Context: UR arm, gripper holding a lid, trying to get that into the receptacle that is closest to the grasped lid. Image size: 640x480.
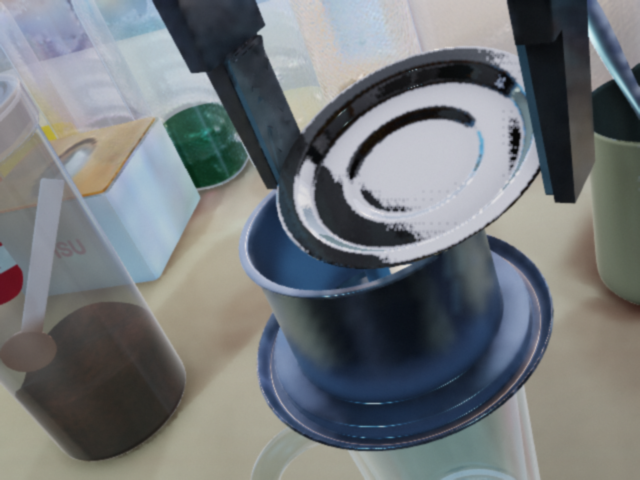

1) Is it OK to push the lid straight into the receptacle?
No. Swing the lid's rear end 9.2° right and 10.2° farther from the camera, pivoting on its bottom. Shift the lid 19.0 mm left and 8.8 mm farther from the camera. Then slide it straight in.
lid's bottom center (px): (415, 166)
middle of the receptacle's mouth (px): (354, 209)
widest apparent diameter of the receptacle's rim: 234 px
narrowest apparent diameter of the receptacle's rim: 127 px
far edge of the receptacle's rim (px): (341, 155)
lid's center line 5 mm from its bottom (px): (408, 153)
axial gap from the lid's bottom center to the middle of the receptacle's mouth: 12.2 mm
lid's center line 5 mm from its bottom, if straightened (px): (410, 150)
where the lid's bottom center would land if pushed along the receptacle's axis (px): (426, 204)
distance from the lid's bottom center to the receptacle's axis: 20.9 mm
